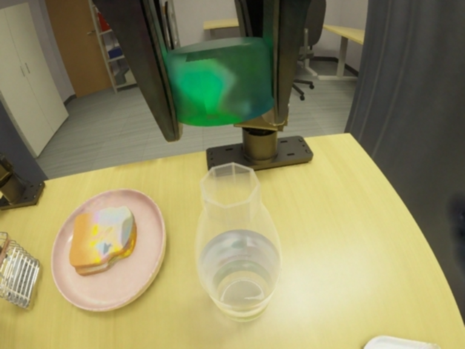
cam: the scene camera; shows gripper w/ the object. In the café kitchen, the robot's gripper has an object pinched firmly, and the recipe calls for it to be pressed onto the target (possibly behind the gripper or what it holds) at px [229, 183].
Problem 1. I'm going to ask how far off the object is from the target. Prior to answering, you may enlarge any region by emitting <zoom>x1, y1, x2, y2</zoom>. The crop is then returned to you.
<zoom>90, 10, 370, 290</zoom>
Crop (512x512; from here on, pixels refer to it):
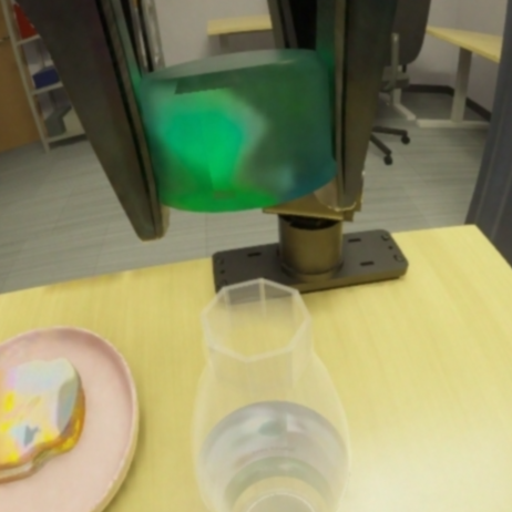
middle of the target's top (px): (255, 316)
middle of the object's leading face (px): (244, 168)
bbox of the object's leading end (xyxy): [152, 139, 339, 212]
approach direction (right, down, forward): [0.07, 0.70, 0.71]
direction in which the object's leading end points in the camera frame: [0.12, 0.76, 0.64]
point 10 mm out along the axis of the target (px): (251, 283)
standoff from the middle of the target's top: 34.6 mm
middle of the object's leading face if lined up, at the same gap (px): (238, 174)
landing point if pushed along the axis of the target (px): (259, 308)
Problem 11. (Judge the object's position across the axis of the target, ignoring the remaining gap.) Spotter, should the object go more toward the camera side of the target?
Yes
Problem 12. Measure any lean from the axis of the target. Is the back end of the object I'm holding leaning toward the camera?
No.
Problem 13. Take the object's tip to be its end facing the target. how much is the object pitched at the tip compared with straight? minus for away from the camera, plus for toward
+6°
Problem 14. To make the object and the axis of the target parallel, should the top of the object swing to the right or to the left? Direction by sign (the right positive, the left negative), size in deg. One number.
+2
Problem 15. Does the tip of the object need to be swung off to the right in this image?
No.
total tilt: 6°
